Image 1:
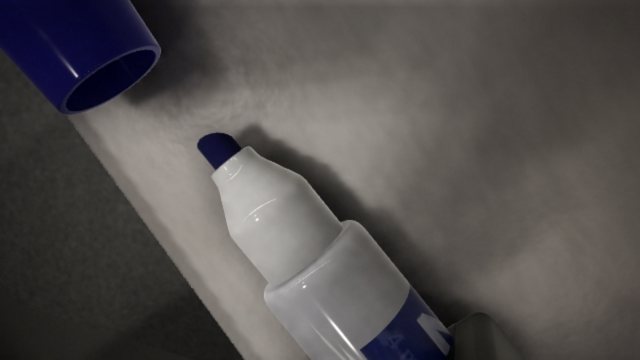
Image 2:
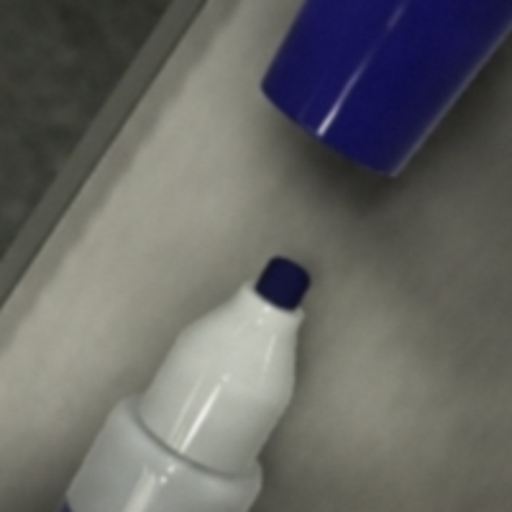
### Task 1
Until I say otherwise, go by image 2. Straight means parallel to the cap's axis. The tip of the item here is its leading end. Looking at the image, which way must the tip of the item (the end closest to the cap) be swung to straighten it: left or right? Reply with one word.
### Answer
right

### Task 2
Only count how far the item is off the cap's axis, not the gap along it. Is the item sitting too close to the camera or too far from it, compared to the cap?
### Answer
Too far

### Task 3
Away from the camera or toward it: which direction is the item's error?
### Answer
Away from the camera.

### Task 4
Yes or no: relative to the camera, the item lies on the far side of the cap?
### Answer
Yes

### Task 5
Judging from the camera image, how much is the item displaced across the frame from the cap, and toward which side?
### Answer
4.4 mm toward the right
